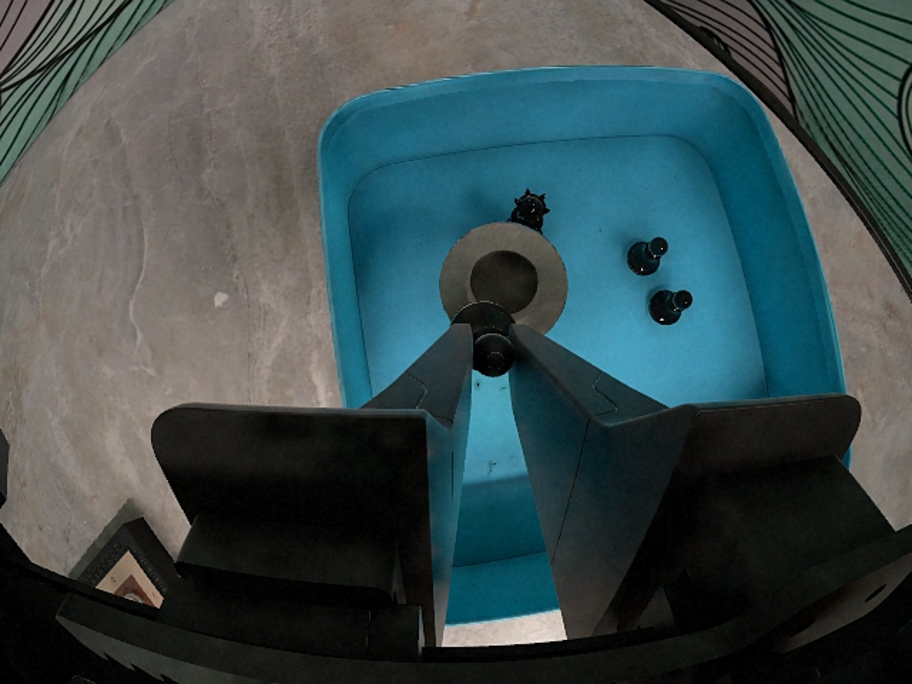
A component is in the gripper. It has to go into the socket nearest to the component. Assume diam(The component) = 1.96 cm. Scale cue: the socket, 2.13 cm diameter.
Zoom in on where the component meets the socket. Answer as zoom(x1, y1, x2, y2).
zoom(330, 210, 560, 440)
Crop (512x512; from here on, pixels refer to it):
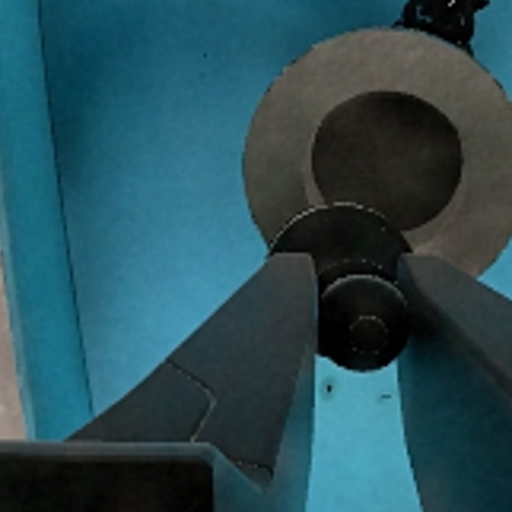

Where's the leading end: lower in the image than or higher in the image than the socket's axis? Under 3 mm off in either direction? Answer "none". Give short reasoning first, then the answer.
Leading end at (337, 275), socket at (385, 172)
Gap along the axis ≈ 2.3 mm
Pushed straight in, it lands at (338, 271)
Its miss has a component of 100.0 px down in the image
Scale that way ≈ 7.52 px/mm
Offset = 100.0 / 7.52 = 13.3 mm
Answer: lower

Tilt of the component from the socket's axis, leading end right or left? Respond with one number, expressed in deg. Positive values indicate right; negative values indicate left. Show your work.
Leading end at (337, 275)
30 mm back along its center line: (364, 328)
If it were straight, that would be at (319, 349)
The difference has a component of 44.6 px right
At about 9.98 px/mm, that's 44.6 / 9.98 = 4.5 mm
Its back end leans asin(4.5 / 30) = 9° that way, so its leading end points left
Answer: -9

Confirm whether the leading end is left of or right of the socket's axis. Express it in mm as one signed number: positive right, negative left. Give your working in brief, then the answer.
Leading end at (337, 275), socket at (385, 172)
Gap along the axis ≈ 2.3 mm
Pushed straight in, it lands at (338, 271)
Its miss has a component of 45.1 px left
Scale that way ≈ 7.71 px/mm
Offset = 45.1 / 7.71 = 5.8 mm
Answer: -5.8

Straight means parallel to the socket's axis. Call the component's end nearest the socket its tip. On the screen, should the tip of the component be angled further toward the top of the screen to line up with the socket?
Yes

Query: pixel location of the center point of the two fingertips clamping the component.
(345, 299)

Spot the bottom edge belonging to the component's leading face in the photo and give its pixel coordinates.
(337, 348)

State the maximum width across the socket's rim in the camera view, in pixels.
166 px

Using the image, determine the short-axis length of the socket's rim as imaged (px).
162 px

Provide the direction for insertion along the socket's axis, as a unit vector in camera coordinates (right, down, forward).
[0.12, -0.27, 0.96]

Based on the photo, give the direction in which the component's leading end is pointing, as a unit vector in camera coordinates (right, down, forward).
[-0.03, -0.19, 0.98]

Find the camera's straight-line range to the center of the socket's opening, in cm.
12.9 cm
